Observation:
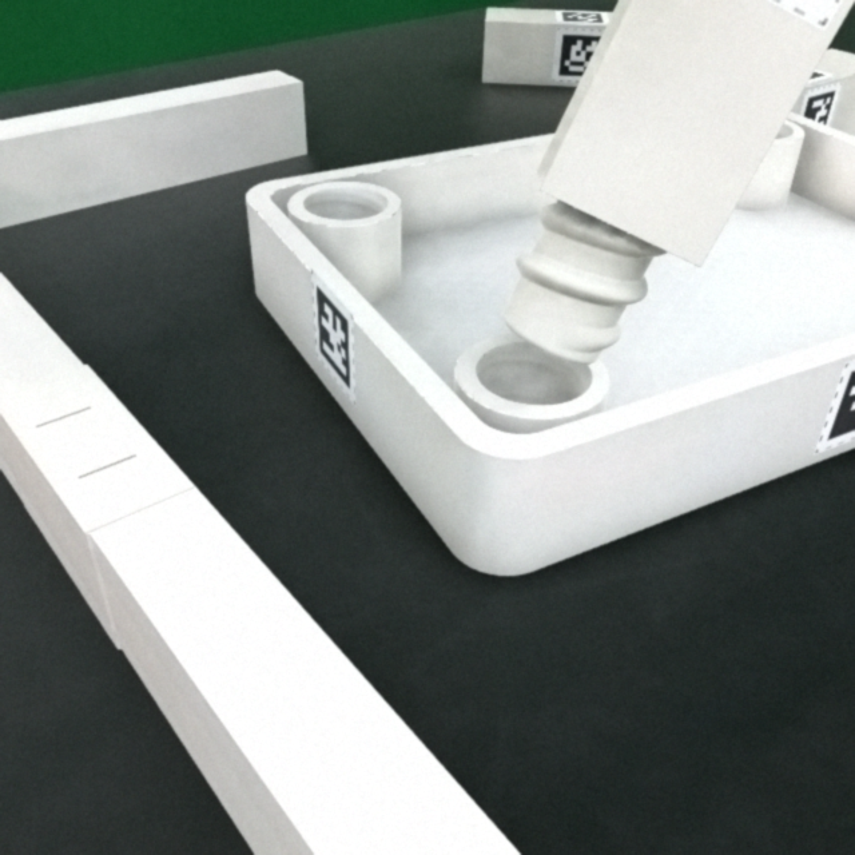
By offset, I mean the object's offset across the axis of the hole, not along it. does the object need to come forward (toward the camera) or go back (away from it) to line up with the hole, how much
back, 12.0 mm
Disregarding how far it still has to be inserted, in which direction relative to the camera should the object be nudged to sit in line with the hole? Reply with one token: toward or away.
away
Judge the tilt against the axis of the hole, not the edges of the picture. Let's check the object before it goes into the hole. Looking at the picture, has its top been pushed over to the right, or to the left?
Right
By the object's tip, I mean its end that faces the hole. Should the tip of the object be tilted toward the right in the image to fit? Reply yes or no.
yes
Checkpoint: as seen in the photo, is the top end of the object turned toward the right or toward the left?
right
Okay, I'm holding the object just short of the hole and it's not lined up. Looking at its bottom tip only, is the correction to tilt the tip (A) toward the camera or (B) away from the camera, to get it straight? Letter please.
B
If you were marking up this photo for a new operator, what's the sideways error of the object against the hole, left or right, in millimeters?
Right, 1.9 mm
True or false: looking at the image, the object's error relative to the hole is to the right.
True
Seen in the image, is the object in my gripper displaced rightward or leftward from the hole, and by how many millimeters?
Rightward, 1.9 mm
